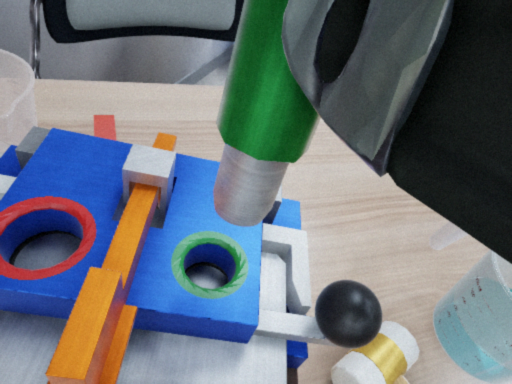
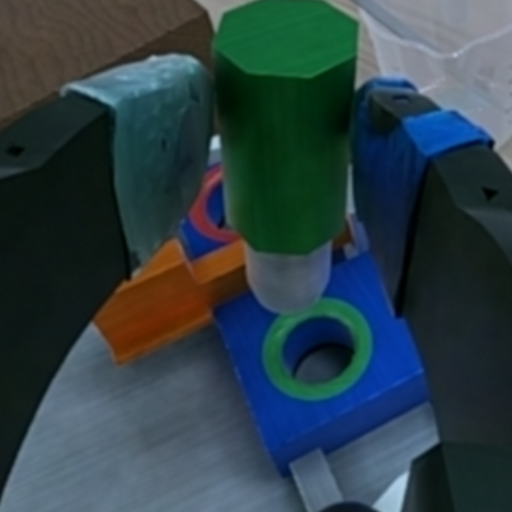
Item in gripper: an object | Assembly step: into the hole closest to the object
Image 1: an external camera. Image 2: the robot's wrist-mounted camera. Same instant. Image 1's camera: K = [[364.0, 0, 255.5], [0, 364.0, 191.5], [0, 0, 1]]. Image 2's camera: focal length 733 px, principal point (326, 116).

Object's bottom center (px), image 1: (239, 210)
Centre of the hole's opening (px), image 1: (210, 262)
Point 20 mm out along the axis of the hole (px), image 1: (220, 228)
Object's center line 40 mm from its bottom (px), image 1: (282, 73)
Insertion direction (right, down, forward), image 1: [-0.23, 0.66, 0.71]
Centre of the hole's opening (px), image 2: (316, 346)
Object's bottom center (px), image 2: (288, 286)
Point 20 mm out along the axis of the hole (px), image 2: (300, 301)
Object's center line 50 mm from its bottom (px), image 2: (287, 100)
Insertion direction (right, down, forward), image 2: [0.17, 0.72, 0.67]
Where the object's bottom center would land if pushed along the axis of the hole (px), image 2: (316, 361)
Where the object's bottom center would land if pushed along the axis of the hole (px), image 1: (220, 268)

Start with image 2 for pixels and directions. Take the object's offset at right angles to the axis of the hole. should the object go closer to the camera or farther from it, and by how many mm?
farther from the camera, 4 mm

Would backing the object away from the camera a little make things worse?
No

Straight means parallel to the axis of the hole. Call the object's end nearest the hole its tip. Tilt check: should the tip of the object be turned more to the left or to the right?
right

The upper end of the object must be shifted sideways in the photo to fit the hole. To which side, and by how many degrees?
Left, 12°
